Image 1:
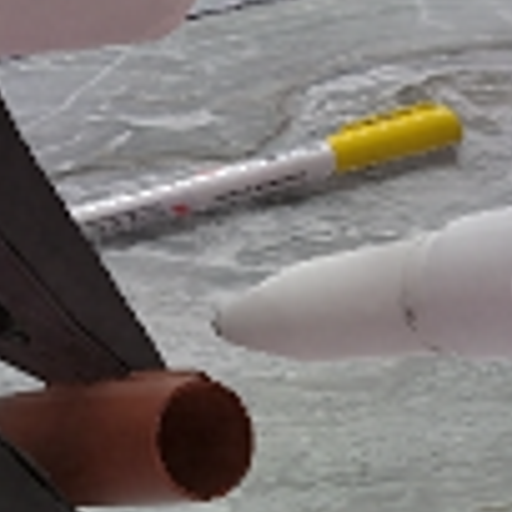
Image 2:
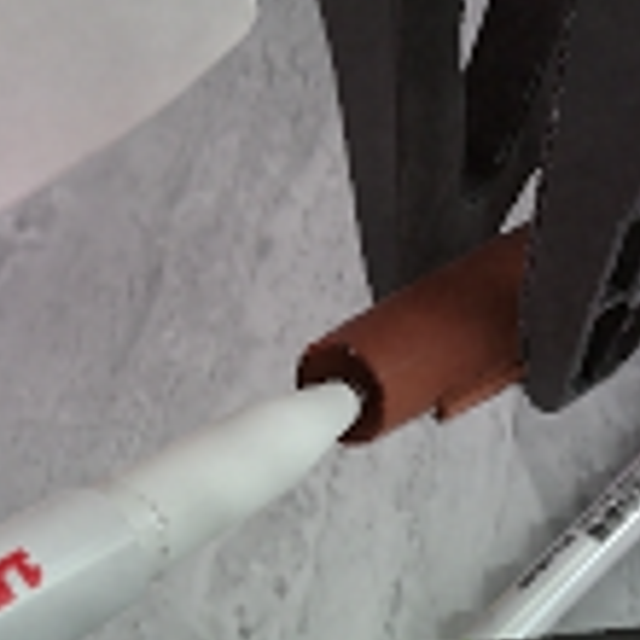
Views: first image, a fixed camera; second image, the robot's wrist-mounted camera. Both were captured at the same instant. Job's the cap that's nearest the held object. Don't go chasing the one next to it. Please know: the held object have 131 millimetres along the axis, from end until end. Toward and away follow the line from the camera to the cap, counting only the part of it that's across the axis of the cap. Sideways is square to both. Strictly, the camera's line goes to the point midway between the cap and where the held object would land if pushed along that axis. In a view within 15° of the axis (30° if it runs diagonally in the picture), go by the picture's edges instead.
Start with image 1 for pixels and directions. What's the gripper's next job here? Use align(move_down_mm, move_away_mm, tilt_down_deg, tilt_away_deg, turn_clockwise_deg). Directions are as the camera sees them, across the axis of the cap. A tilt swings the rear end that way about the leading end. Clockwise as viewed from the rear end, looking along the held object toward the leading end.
align(9.5, 2.3, 0, -1, 0)
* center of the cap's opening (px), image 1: (204, 439)
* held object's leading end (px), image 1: (218, 325)
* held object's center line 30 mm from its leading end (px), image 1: (462, 290)
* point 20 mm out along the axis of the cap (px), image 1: (344, 433)
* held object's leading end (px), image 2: (359, 391)
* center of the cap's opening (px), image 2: (339, 394)
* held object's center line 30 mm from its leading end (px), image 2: (113, 539)
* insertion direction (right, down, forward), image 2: [0.66, -0.38, 0.64]
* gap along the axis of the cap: 7.4 mm
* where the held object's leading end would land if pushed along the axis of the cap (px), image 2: (411, 360)
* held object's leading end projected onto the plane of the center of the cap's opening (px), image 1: (171, 332)
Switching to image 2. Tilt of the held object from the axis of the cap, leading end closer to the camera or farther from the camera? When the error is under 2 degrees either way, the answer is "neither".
neither
